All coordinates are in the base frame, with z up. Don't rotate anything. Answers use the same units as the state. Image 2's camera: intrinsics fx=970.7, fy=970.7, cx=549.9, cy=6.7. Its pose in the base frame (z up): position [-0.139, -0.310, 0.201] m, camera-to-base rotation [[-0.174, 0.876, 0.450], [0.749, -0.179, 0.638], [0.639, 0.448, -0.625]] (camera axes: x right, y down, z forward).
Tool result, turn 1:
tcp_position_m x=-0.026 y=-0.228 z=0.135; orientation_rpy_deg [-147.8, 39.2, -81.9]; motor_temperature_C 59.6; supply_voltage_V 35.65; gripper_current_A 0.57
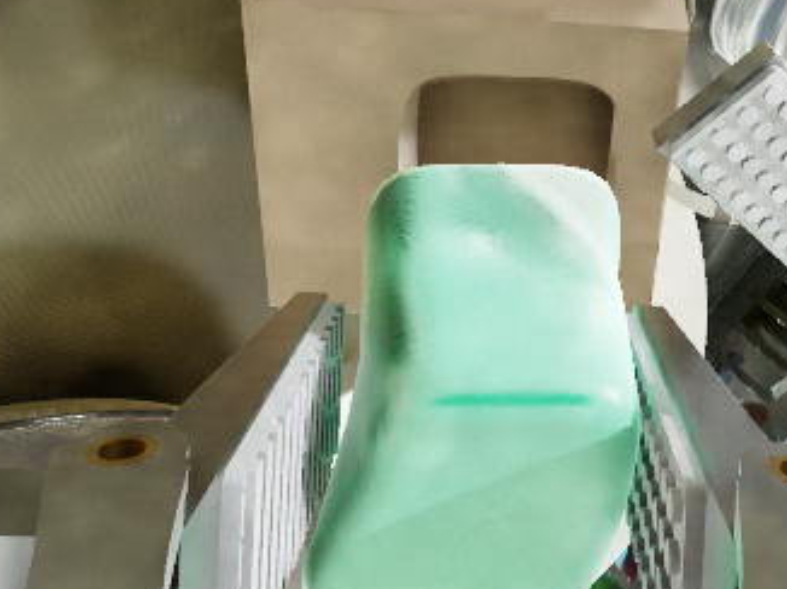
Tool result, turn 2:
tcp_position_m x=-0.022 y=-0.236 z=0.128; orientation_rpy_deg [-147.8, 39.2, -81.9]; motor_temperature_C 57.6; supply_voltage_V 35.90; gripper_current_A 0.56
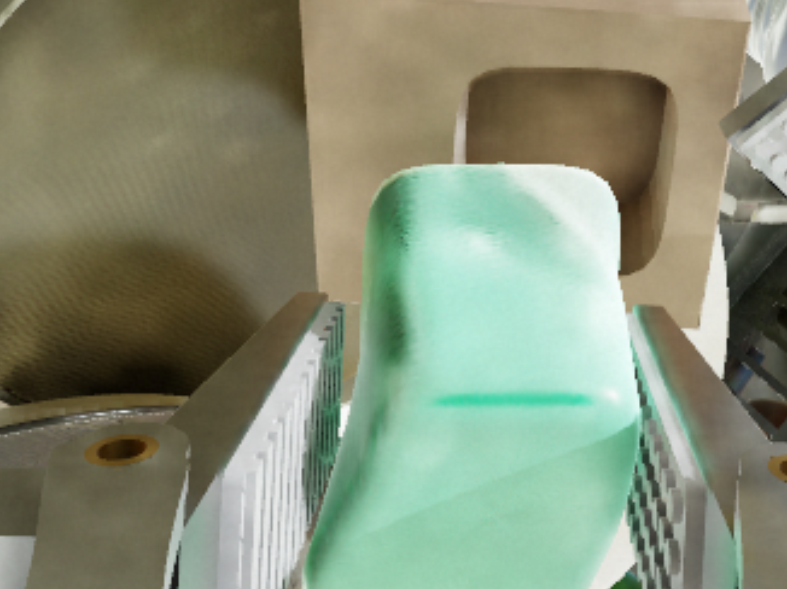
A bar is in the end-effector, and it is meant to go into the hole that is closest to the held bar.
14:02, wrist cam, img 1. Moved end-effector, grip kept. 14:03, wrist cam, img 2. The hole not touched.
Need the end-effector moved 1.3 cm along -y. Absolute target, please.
x=-0.022 y=-0.249 z=0.128
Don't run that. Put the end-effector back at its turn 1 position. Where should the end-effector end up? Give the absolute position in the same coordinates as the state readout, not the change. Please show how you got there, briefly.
Now at x=-0.022 y=-0.236 z=0.128
Move by x=-0.004 y=0.008 z=0.007
x: -0.022 - 0.004 = -0.026
y: -0.236 + 0.008 = -0.228
z: 0.128 + 0.007 = 0.135
Answer: x=-0.026 y=-0.228 z=0.135
